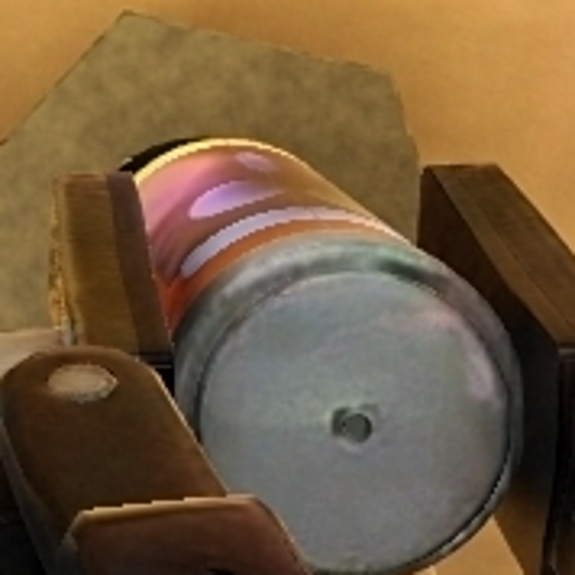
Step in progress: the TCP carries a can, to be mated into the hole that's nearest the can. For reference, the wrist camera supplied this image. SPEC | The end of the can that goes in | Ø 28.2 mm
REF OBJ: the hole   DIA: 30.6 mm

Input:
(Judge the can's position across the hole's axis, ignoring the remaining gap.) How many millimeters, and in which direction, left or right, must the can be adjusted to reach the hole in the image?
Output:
3 mm, left

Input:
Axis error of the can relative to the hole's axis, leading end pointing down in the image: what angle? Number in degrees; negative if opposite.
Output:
-9

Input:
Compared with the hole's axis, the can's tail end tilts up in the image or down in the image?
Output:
Down

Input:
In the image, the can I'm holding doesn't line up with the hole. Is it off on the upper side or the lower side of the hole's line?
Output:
upper

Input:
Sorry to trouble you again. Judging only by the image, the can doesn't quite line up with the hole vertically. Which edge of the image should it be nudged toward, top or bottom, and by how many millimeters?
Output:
Bottom, 2 mm

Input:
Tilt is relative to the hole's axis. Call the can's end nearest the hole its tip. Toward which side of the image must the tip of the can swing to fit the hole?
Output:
Right
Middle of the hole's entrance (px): [203, 270]
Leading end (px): [225, 262]
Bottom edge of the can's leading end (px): [223, 388]
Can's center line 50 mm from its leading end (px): [315, 408]
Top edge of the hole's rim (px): [202, 133]
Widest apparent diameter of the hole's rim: 277 px
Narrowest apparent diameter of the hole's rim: 265 px
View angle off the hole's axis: 4°
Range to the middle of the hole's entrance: 20.9 cm
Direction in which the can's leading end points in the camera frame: [-0.02, -0.11, 0.99]
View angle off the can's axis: 16°

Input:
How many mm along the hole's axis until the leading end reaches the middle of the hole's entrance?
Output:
Unclear when looking along the axis: roughly 0 to 22 mm. A look from the side would settle it.
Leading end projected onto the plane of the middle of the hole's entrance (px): [225, 256]
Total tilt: 13°
